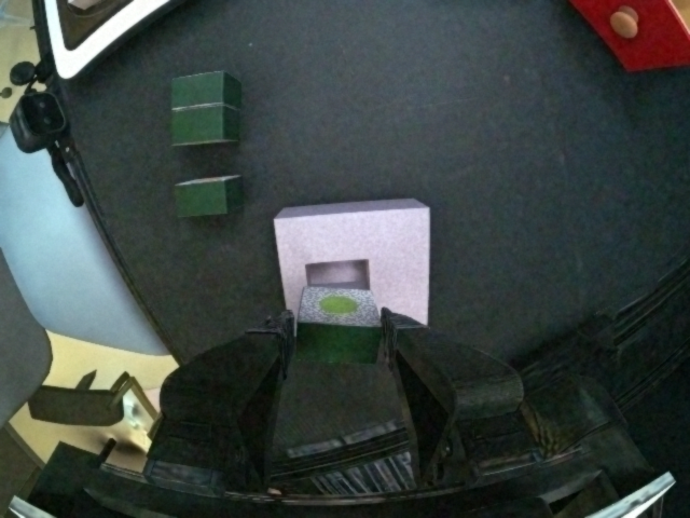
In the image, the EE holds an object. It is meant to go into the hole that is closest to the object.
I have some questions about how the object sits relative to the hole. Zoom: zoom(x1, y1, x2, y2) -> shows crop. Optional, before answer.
zoom(270, 240, 410, 380)
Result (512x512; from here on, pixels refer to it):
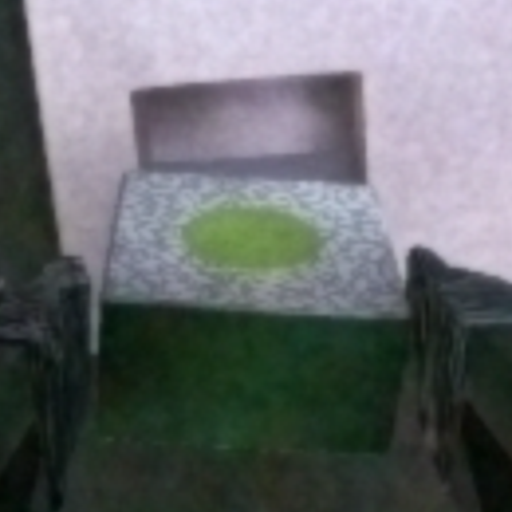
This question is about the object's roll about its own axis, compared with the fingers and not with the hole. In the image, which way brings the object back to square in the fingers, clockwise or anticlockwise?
anticlockwise
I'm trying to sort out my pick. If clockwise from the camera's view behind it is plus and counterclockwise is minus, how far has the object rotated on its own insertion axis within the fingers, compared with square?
4°
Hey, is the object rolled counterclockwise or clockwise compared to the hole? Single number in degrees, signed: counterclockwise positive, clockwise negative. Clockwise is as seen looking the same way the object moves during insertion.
-9
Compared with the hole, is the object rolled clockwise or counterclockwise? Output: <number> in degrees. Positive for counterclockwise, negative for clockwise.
-9
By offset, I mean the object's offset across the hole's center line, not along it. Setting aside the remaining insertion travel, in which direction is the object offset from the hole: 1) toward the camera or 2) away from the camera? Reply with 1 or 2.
2
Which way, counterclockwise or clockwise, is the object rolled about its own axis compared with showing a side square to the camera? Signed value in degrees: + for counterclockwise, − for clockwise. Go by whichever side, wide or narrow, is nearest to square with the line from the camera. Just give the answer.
-6
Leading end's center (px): [244, 238]
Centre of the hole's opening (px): [251, 143]
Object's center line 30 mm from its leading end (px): [247, 348]
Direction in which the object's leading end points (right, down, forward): [-0.04, -0.34, 0.94]
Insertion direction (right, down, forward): [-0.03, -0.32, 0.95]
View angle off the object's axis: 28°
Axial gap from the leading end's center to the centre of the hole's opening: 29.0 mm
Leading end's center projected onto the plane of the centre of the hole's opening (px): [242, 163]
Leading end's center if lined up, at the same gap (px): [253, 217]
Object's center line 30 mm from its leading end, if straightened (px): [246, 344]
